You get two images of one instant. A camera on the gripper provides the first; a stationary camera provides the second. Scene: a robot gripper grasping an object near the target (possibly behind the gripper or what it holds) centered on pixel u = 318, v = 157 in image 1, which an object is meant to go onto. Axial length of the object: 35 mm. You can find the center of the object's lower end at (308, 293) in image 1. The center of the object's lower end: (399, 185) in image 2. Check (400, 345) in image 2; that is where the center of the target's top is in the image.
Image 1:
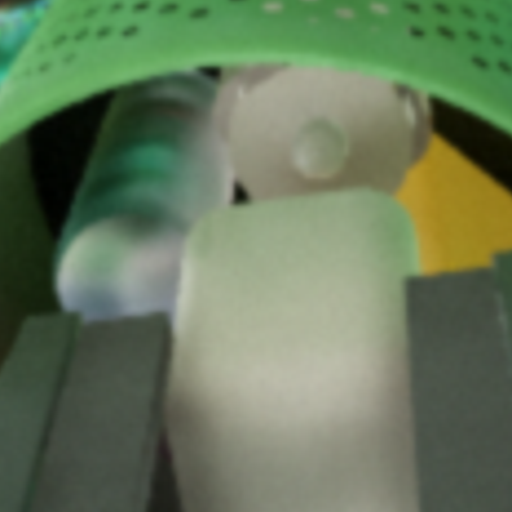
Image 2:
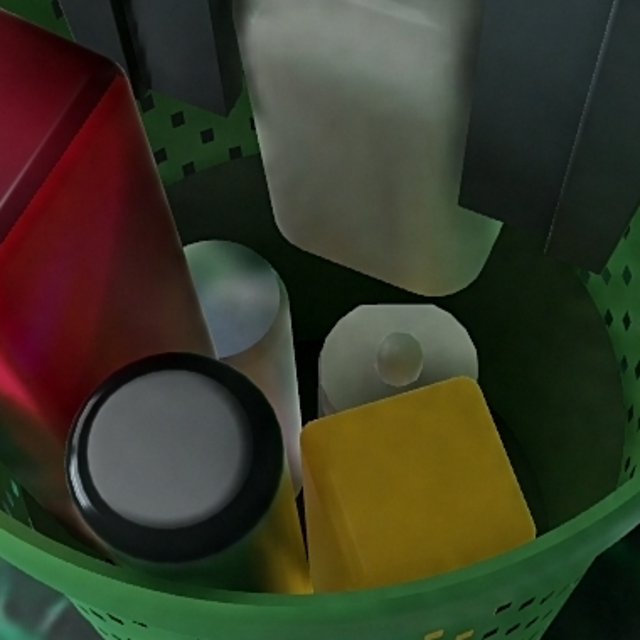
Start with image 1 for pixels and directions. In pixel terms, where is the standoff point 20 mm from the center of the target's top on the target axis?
(315, 218)
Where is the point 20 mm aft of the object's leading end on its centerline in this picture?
(305, 395)
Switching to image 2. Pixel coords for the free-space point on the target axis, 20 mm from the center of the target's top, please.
(406, 262)
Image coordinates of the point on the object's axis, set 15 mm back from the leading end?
(400, 94)
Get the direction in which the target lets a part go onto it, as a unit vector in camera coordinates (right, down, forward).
[0.02, 0.35, 0.94]
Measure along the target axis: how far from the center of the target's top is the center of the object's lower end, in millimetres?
36.5 mm
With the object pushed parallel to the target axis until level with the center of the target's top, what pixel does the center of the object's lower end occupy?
(389, 354)
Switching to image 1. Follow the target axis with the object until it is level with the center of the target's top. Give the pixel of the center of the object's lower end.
(314, 173)
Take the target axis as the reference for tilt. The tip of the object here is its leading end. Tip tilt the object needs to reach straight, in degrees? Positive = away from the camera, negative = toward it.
+4°
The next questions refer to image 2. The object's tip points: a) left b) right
b
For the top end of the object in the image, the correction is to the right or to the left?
right
